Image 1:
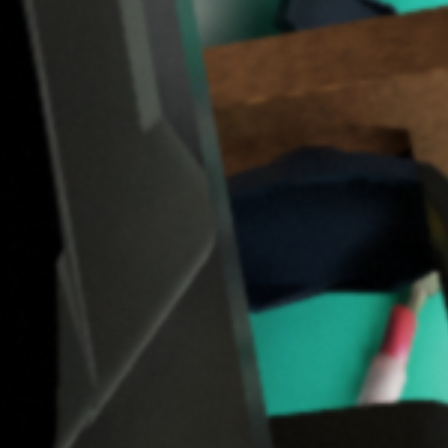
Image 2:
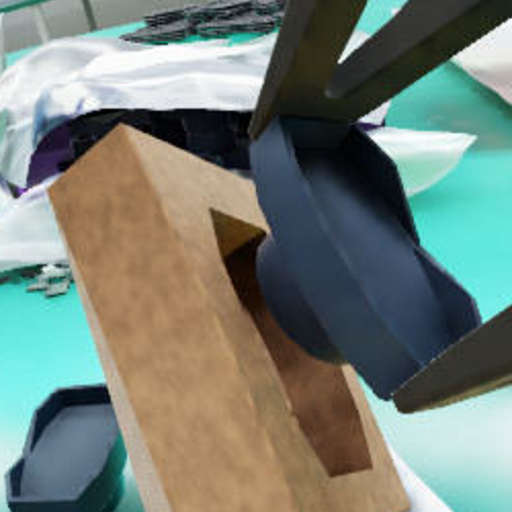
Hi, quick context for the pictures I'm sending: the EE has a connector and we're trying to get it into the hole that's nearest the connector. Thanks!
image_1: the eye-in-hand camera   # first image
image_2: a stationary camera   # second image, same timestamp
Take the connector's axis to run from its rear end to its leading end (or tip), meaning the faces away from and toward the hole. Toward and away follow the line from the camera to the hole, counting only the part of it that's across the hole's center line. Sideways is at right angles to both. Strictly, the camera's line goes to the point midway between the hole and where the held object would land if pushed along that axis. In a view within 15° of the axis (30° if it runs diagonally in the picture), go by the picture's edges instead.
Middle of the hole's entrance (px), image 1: [302, 177]
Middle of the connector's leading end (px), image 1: [314, 188]
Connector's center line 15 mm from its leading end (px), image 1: [311, 223]
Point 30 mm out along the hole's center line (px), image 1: [303, 288]
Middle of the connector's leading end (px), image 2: [309, 301]
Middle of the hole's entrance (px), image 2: [295, 338]
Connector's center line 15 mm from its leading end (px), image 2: [357, 257]
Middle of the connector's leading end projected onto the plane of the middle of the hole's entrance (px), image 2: [279, 319]
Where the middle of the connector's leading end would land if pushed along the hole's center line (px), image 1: [313, 165]

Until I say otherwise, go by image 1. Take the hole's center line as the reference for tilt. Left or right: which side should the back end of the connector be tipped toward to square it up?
Right

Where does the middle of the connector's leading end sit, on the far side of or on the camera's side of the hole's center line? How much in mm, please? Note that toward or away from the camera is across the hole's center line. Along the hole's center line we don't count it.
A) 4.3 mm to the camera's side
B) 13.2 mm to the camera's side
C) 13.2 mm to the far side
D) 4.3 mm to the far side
A

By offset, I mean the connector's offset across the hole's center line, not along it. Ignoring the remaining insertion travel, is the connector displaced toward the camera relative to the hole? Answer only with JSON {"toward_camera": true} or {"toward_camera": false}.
{"toward_camera": true}

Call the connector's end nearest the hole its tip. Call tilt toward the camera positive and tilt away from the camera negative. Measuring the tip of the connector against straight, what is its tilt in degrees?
-23°

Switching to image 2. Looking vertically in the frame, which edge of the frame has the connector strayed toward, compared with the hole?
The top edge

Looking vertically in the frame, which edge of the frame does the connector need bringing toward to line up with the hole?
The bottom edge
